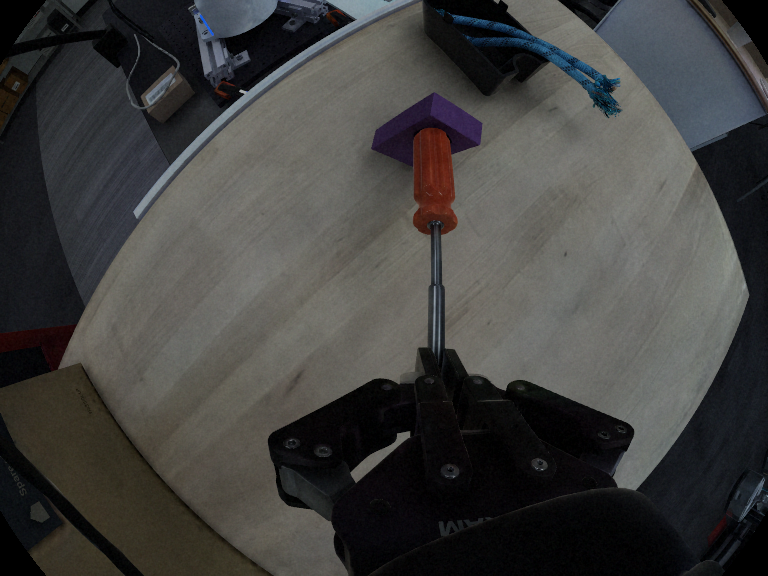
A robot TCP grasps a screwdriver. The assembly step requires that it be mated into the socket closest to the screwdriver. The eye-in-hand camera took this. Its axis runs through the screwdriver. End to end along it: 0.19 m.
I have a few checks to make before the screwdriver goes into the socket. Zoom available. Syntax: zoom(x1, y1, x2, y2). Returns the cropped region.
zoom(340, 90, 530, 280)
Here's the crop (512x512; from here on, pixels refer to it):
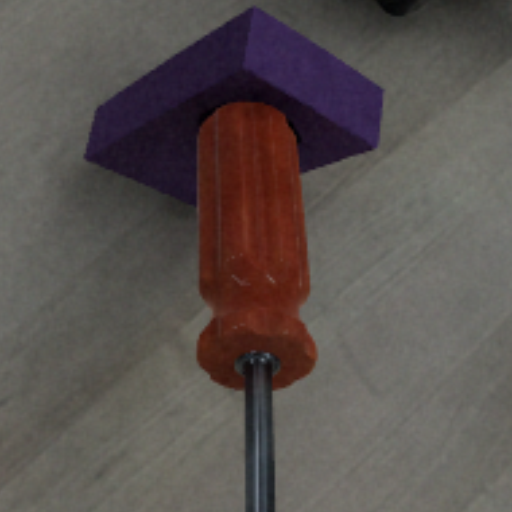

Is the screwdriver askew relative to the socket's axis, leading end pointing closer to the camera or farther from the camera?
farther

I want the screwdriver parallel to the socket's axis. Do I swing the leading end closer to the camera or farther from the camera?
closer

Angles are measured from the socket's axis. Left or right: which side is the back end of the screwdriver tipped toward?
Right

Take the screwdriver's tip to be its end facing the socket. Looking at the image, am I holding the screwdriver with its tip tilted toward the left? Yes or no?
Yes

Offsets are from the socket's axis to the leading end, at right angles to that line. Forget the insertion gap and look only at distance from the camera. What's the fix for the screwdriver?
Move it away from the camera.

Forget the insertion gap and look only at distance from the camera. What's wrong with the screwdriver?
Too close to the camera.
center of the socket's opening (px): [249, 130]
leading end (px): [246, 129]
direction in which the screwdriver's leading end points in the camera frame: [0.05, -0.94, 0.34]
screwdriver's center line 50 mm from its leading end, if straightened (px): [219, 278]
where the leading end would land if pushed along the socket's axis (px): [248, 118]
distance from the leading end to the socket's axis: 0.79 cm
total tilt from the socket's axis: 21 degrees
